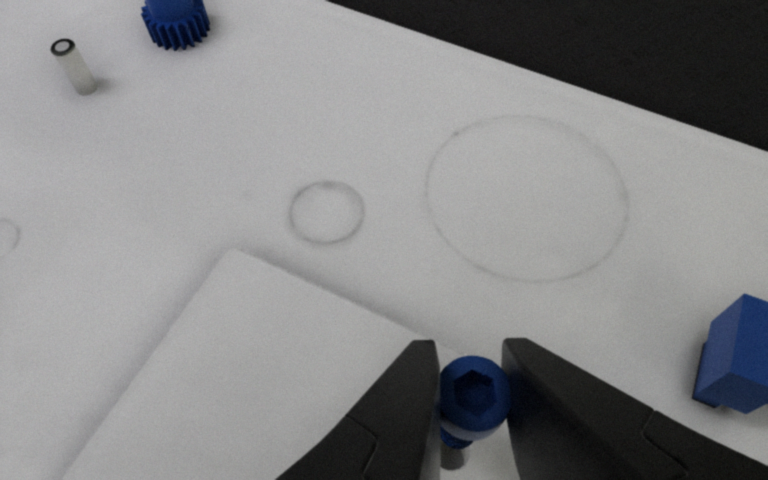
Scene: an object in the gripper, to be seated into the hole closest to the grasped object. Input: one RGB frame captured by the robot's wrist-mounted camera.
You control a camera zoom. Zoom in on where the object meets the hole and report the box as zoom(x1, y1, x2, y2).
zoom(390, 350, 520, 480)
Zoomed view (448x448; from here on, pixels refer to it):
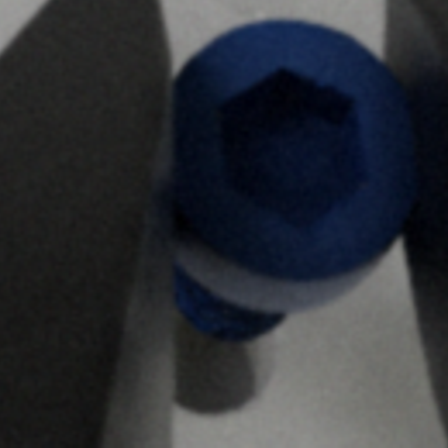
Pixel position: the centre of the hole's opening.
(208, 341)
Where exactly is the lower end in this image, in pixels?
(230, 270)
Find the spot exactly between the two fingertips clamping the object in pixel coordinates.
(253, 59)
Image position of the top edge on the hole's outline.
(204, 271)
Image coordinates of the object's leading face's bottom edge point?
(234, 342)
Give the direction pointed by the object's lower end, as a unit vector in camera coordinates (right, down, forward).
[0.00, 0.48, 0.87]
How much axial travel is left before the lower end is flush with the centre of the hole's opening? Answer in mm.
Hard to tell from nearly end-on: about 6 to 22 mm. A side view would settle it.
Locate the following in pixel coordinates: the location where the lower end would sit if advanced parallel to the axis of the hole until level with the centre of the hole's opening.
(207, 330)
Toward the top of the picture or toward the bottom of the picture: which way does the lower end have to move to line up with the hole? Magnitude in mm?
0.7 mm down
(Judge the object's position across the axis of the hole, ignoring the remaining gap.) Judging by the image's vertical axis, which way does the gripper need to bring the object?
Down
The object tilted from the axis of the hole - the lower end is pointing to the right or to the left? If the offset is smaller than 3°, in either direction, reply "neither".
neither
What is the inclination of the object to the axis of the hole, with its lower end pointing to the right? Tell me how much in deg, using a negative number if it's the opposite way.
-1
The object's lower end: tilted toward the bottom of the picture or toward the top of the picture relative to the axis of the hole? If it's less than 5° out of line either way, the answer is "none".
none
